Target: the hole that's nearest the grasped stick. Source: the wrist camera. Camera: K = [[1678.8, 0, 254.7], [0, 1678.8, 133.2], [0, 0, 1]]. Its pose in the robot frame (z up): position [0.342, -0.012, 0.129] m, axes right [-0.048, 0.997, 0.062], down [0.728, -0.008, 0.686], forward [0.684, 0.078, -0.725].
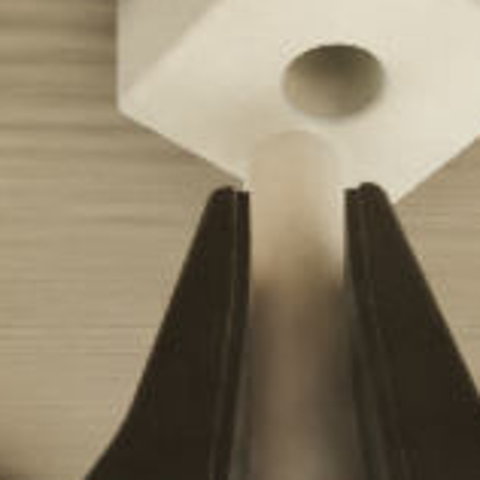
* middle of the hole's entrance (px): [333, 87]
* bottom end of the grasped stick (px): [294, 171]
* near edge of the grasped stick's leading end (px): [288, 128]
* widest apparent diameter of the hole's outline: 106 px
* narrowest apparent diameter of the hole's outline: 78 px
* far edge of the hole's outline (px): [338, 126]
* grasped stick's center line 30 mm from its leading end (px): [302, 390]
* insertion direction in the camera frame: [-0.06, -0.69, 0.72]
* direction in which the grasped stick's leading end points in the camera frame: [0.00, -0.52, 0.85]
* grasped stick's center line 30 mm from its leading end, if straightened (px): [325, 447]
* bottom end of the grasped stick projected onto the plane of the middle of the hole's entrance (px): [289, 127]
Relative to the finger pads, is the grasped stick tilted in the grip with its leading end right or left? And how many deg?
0°
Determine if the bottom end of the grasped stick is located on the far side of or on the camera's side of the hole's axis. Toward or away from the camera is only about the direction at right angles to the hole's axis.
far side
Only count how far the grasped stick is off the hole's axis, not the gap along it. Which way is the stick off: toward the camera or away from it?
Away from the camera, 4.1 mm.
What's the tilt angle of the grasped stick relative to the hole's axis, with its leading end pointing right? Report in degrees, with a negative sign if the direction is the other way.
2
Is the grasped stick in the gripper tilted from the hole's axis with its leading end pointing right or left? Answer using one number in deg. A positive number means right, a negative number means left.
2
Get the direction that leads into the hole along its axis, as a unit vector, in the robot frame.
[0.00, 0.00, -1.00]
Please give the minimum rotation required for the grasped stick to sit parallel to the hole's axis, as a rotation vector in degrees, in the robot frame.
[-4, 12, 0]
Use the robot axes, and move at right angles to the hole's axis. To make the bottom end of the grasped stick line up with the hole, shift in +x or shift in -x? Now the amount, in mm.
-x, 4.8 mm
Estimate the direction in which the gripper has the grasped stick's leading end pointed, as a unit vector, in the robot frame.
[0.21, 0.07, -0.98]
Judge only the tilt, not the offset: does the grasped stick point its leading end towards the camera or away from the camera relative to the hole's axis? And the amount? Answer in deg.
away, 12°
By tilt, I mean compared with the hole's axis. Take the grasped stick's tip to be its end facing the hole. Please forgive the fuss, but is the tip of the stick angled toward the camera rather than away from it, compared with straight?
No
